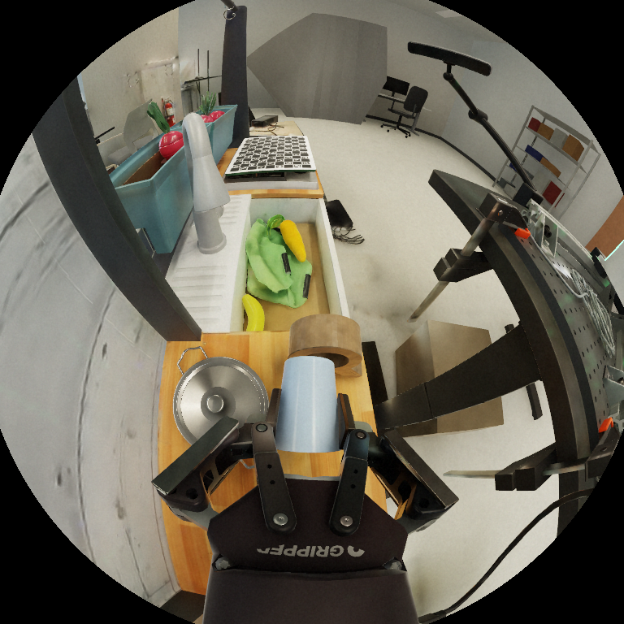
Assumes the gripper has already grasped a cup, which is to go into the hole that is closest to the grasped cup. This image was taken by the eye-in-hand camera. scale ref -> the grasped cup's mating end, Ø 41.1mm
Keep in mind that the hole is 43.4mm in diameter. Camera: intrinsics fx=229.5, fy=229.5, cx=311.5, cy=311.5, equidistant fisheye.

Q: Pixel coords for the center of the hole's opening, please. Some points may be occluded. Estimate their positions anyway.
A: [325, 361]
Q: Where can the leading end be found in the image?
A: [309, 363]
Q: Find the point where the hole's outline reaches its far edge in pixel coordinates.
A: [324, 368]
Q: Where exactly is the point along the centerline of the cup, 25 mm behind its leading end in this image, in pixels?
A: [308, 394]
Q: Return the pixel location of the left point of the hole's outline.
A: [301, 361]
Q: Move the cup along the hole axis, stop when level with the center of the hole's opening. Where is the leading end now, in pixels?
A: [309, 349]
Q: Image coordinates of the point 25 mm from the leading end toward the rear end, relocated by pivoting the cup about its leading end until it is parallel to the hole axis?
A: [308, 394]
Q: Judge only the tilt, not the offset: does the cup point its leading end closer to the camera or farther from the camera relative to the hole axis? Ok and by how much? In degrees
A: 3 deg closer
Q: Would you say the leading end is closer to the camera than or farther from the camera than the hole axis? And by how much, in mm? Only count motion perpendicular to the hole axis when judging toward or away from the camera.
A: Can't tell exactly from this view: probably between 34.0 mm closer and 22.0 mm closer. A closer look or another angle would help.
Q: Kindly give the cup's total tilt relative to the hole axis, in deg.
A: 3
